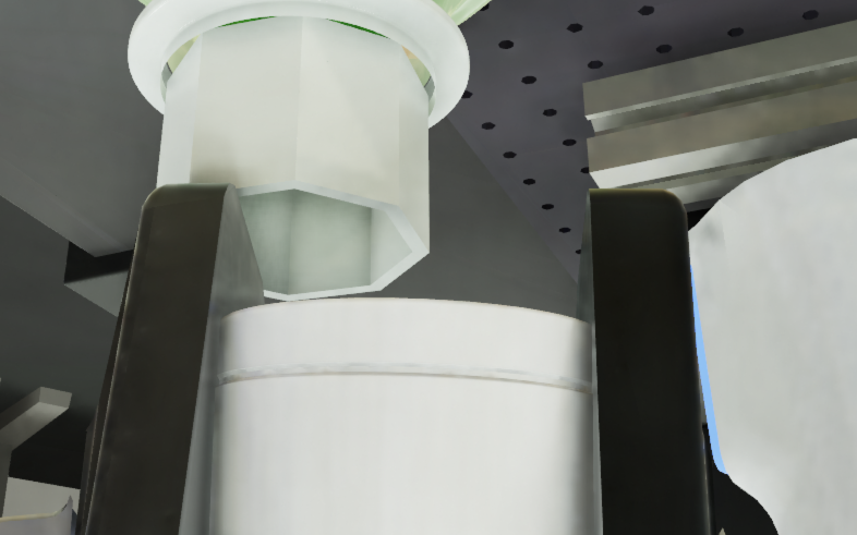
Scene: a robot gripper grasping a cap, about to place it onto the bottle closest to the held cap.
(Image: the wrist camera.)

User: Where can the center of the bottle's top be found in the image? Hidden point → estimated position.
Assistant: (290, 246)
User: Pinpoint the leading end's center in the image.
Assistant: (409, 329)
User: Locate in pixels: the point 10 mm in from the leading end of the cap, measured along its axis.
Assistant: (406, 460)
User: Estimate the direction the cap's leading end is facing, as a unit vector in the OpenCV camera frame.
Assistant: [0.03, -0.96, 0.27]
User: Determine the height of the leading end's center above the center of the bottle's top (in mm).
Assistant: 12.1 mm
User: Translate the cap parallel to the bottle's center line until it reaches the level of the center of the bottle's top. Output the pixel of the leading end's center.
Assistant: (409, 192)
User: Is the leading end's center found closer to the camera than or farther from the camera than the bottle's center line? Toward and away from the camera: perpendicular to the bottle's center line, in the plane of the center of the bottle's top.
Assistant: closer
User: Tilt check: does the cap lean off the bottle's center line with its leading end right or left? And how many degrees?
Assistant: right, 0.6°
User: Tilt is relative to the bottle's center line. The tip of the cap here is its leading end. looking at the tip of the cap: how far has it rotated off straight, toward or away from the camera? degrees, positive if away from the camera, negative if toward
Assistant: -12.6°
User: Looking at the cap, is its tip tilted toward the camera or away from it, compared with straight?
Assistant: toward
